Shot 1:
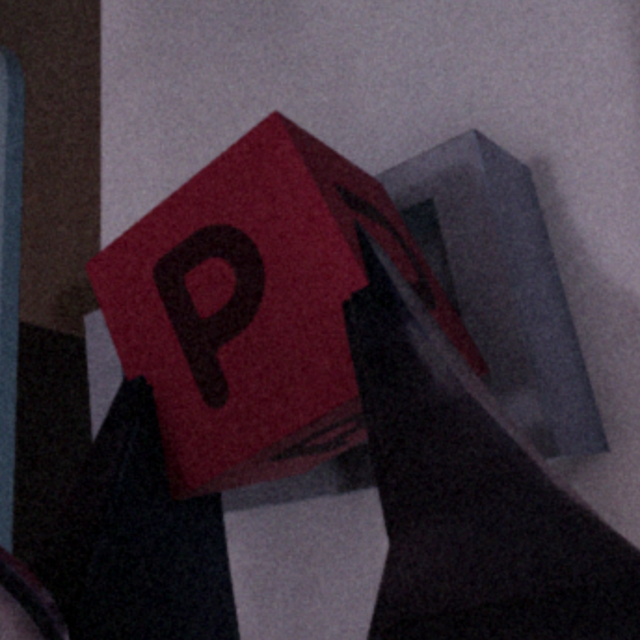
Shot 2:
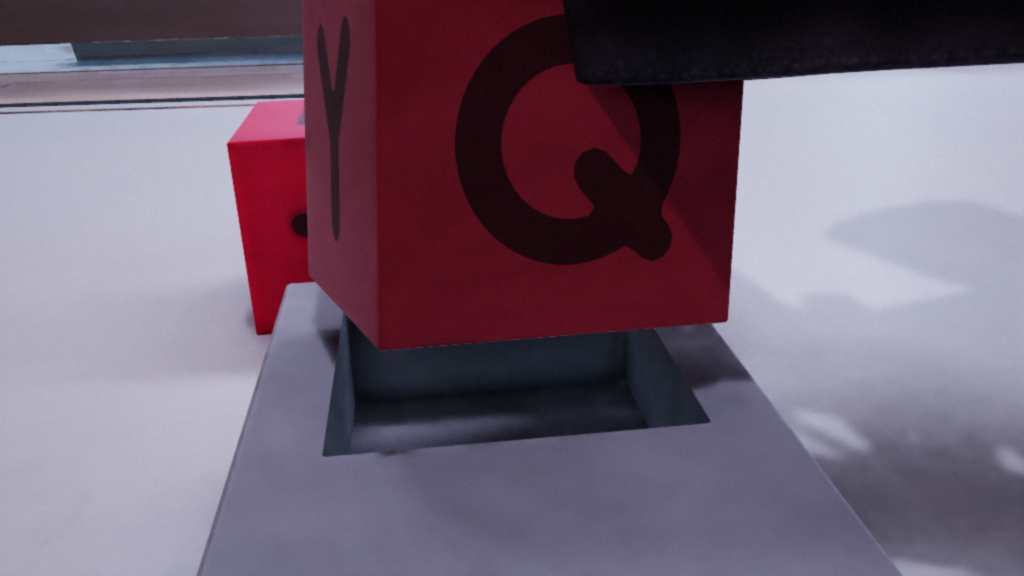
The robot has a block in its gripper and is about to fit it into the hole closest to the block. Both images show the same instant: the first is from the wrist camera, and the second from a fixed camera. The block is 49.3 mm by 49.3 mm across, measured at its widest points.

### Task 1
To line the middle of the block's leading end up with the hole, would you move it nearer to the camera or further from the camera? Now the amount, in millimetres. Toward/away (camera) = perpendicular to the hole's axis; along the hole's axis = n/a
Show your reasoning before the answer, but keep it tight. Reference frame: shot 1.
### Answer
Shot 1: leading end at (342,328), hole at (361,332)
Shot 2: leading end at (498,297), hole at (501,354)
Let g be the gap along the axis, d the offset away from shot 1's camera, and s the offset downward in shot 1
s ≈ -0.2 mm
In shot 1 it looks 4.6 mm out along the axis: 0.55 g + 0.83 d = 4.6
In shot 2 it looks 8.7 mm out along the axis: 0.9 g - 0.41 d - 0.15 s = 8.7
Solving: g = 9.3 mm, d = -0.6 mm
So: Further, 0.6 mm
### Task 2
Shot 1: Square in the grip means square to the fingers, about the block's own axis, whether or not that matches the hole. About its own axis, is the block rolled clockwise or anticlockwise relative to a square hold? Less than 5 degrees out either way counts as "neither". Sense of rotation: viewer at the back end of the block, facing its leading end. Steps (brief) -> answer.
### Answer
Across its leading end, its midline runs from (297,240) to (391,426)
Square in the fingers, that would run from (309,233) to (377,432)
So it's rolled about 8° anticlockwise
So: Anticlockwise
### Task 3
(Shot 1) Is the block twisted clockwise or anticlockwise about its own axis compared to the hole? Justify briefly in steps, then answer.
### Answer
Across its leading end, its midline runs from (297,240) to (391,426)
Matched to the hole, that would run from (320,228) to (365,435)
So it's rolled about 15° anticlockwise
So: Anticlockwise
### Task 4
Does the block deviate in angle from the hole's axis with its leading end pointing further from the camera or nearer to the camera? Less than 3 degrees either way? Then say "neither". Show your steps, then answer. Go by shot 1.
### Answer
Leading end at (342,328)
30 mm back along its center line: (278,316)
If it were straight, that would be at (255,313)
The difference has a component of 21.1 px nearer to the camera
At about 3.81 px/mm, that's 21.1 / 3.81 = 5.5 mm
Its back end leans asin(5.5 / 30) = 11° that way, so its leading end points further from the camera
So: Further
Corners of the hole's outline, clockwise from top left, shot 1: (267,268), (432,196), (485,417), (296,457)
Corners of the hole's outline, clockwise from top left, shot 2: (344,304), (626,283), (711,422), (321,457)
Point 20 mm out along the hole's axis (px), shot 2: (495,232)
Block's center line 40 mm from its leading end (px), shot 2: (503,25)
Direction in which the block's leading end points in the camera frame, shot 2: [-0.02, 0.98, 0.20]
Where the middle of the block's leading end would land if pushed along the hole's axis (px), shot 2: (501,352)
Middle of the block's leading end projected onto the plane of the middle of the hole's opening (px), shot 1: (364,332)
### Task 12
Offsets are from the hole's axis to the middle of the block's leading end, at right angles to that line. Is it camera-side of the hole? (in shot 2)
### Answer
No.
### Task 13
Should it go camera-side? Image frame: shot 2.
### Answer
Yes.
